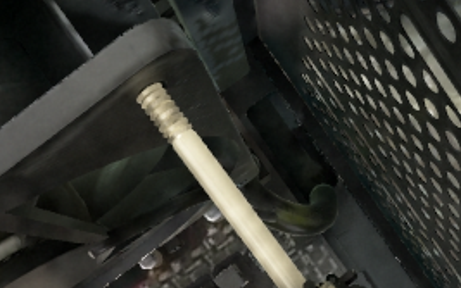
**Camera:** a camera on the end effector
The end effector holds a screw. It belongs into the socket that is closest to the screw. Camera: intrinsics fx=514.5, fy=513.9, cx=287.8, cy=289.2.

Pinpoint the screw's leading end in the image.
(146, 89)

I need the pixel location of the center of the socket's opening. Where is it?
(152, 92)

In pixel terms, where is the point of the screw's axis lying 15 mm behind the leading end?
(226, 196)

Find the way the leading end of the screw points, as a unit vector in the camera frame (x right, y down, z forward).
[-0.60, -0.80, -0.10]

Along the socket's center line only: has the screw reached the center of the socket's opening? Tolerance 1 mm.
Yes

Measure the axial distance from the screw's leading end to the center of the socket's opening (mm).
0.4

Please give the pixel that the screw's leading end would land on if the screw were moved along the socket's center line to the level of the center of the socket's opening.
(144, 86)

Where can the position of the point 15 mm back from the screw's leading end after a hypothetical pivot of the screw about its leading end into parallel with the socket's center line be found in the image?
(225, 197)

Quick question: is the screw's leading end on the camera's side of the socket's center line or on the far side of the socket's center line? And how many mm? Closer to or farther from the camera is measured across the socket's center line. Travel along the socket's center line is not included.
2.9 mm to the camera's side

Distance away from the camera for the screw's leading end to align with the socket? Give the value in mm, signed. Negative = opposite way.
2.9
